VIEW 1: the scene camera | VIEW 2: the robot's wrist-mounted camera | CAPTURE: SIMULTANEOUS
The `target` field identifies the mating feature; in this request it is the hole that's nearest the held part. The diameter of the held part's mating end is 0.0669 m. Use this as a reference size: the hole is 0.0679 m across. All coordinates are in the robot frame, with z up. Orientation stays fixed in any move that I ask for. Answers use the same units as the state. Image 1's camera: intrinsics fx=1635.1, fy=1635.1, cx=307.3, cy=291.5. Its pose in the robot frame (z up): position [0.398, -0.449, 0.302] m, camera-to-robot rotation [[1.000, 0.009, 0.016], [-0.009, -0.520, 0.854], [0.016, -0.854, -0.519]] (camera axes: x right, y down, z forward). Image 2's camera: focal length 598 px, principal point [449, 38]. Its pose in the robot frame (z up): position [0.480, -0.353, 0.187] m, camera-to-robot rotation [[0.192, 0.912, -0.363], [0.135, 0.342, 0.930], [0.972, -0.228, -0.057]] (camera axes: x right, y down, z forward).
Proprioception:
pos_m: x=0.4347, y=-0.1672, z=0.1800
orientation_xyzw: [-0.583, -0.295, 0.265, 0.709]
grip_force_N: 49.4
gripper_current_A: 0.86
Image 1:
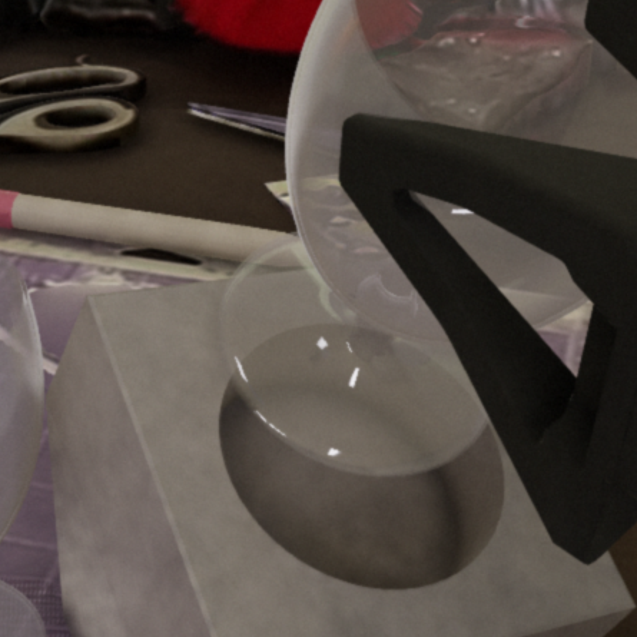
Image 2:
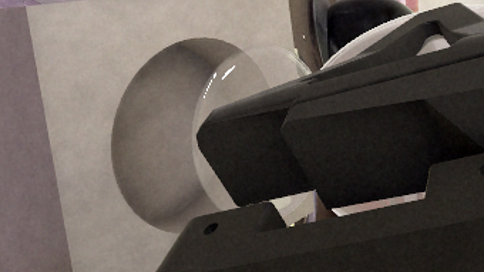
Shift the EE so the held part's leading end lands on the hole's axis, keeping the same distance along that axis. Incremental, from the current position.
x=0.0030, y=-0.0208, z=-0.0090

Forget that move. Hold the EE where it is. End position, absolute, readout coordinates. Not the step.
x=0.4347, y=-0.1672, z=0.1800

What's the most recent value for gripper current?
0.86 A
